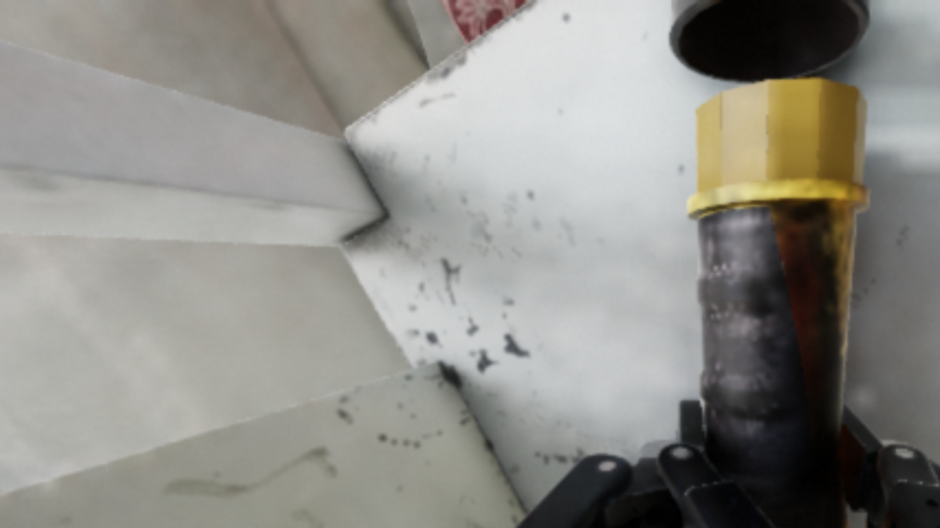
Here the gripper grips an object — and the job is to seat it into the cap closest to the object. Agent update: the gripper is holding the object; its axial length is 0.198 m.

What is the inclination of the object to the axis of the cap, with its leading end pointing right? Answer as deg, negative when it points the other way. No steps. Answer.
-1
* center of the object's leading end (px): (777, 113)
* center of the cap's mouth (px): (765, 43)
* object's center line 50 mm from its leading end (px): (773, 299)
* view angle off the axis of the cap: 67 deg
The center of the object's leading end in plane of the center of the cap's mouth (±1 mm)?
no
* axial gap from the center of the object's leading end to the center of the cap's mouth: 17.6 mm
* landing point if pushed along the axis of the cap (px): (779, 40)
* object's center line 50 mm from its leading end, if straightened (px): (771, 299)
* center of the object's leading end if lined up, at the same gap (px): (763, 115)
